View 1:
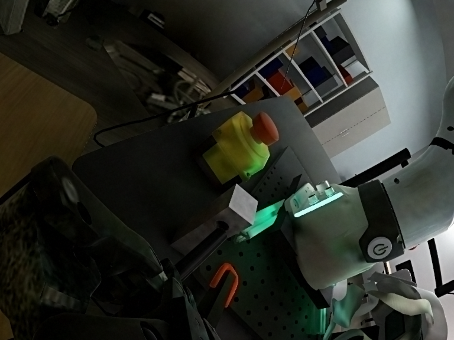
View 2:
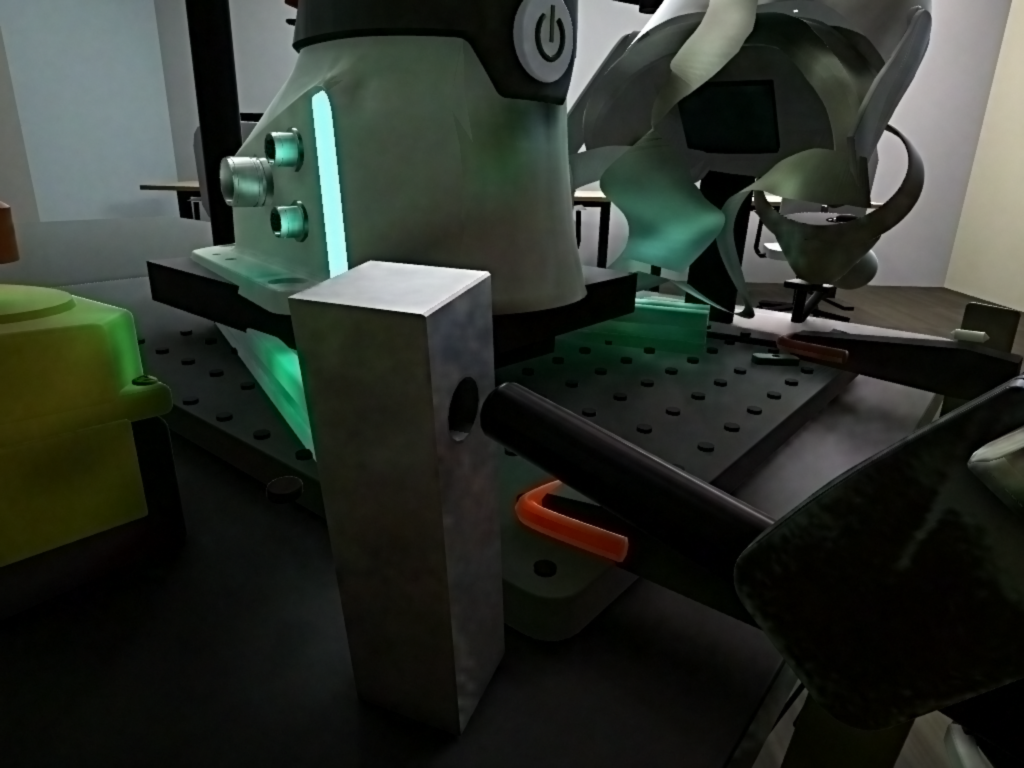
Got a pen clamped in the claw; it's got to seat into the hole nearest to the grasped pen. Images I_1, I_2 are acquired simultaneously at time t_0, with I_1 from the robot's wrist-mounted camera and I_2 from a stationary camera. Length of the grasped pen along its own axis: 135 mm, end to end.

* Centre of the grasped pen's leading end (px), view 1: (222, 232)
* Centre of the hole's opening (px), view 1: (221, 225)
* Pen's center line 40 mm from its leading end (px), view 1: (186, 265)
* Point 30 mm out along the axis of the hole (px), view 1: (210, 257)
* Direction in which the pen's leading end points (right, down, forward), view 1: [0.56, -0.36, 0.75]
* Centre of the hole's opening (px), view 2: (464, 408)
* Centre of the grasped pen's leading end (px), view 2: (496, 406)
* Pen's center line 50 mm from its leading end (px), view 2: (764, 557)
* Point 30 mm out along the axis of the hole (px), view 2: (632, 438)
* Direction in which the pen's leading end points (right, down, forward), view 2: [-0.73, -0.38, 0.57]
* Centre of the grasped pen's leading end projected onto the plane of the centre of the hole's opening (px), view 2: (470, 402)
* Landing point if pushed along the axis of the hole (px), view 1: (224, 227)
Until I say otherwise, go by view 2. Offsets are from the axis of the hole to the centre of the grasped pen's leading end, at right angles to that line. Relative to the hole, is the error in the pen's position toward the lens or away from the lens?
Away from the lens
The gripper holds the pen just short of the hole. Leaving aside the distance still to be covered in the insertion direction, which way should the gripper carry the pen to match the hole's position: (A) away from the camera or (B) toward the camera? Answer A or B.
B
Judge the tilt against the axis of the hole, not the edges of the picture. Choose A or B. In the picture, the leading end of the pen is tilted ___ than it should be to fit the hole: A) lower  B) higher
B
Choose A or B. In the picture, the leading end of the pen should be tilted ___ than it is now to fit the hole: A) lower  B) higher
A
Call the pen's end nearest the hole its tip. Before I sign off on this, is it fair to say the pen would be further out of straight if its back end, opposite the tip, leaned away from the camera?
No
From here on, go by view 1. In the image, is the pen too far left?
No
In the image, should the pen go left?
Yes
